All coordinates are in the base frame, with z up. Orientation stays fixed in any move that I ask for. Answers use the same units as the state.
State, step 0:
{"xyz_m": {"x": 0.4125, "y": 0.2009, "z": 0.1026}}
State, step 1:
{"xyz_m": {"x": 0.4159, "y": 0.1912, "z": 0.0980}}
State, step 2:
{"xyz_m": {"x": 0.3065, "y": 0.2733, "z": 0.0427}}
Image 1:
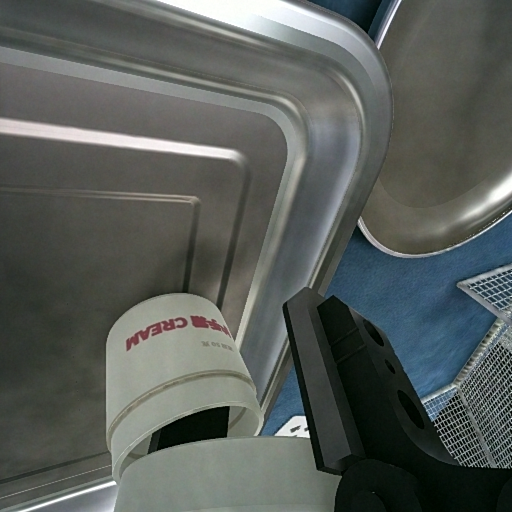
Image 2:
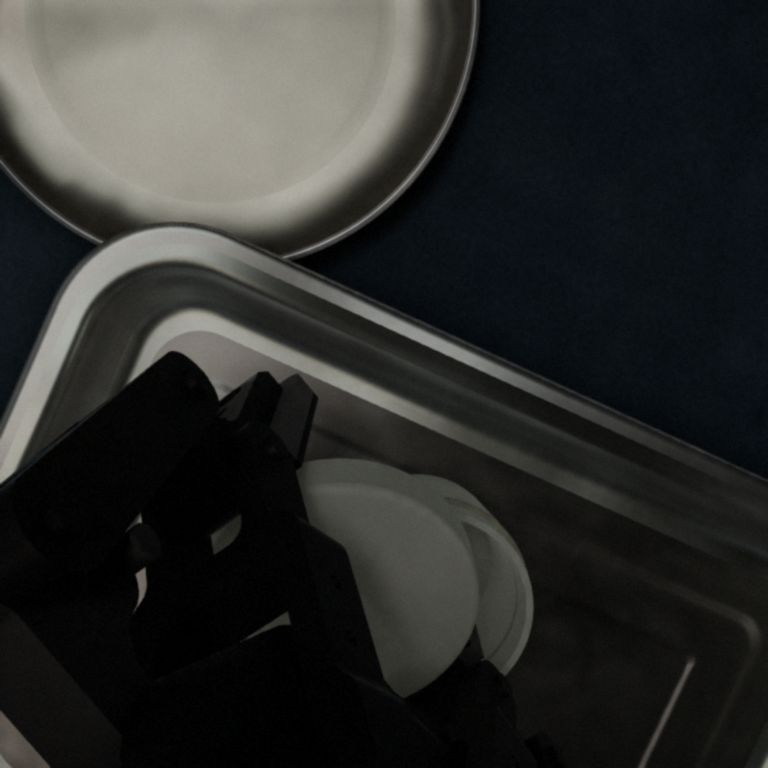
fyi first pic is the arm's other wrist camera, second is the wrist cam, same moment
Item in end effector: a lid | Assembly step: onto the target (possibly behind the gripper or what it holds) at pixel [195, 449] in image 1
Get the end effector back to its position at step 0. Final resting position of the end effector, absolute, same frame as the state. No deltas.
{"x": 0.4125, "y": 0.2009, "z": 0.1026}
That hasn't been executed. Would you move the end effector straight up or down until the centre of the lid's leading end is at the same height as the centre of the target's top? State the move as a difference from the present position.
{"x": 0.0000, "y": 0.0000, "z": -0.0198}
